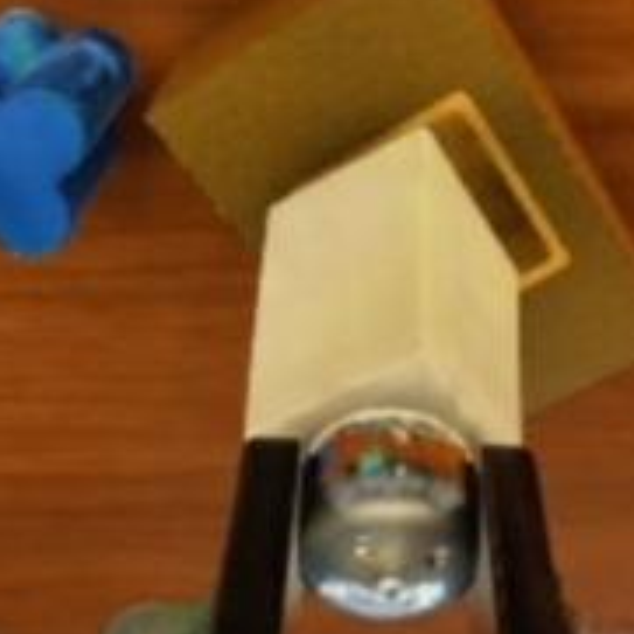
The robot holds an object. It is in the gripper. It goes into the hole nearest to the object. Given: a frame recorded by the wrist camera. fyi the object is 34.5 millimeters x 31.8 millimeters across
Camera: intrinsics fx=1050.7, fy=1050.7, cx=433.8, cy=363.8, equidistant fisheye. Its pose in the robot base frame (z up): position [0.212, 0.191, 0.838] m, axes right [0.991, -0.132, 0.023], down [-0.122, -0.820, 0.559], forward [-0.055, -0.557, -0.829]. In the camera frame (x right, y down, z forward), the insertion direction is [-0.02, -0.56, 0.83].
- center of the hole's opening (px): (432, 227)
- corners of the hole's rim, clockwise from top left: (304, 197), (459, 106), (555, 258), (408, 336)
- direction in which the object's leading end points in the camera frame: [-0.02, -0.61, 0.79]
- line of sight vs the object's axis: 31°
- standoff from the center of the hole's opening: 11.6 mm
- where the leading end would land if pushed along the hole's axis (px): (395, 210)

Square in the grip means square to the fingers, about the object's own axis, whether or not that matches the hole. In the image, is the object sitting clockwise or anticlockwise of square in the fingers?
anticlockwise

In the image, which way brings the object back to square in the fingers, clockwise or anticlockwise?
clockwise

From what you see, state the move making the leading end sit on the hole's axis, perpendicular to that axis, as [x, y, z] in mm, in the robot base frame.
[6.2, -4.5, 0.0]

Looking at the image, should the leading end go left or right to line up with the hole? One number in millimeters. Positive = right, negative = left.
+6.7

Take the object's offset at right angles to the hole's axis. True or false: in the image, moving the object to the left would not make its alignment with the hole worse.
False

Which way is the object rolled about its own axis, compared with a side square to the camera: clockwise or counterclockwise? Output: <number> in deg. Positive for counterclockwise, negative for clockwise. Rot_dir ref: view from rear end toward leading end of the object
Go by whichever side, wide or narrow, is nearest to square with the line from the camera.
+32

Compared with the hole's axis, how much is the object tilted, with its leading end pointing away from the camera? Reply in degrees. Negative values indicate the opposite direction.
-4

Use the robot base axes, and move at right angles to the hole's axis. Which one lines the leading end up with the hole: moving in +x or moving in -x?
+x

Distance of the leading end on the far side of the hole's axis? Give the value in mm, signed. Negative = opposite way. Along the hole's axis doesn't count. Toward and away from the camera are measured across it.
-3.7

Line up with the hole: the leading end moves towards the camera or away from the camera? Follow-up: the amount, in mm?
away, 3.7 mm

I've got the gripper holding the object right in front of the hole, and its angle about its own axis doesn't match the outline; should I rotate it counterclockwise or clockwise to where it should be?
Rotate it 2° counterclockwise.

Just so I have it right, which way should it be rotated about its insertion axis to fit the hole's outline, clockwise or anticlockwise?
Anticlockwise

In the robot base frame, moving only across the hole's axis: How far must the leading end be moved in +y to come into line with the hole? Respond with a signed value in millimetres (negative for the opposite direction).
-4.5
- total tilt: 4°
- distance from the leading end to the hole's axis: 7.7 mm
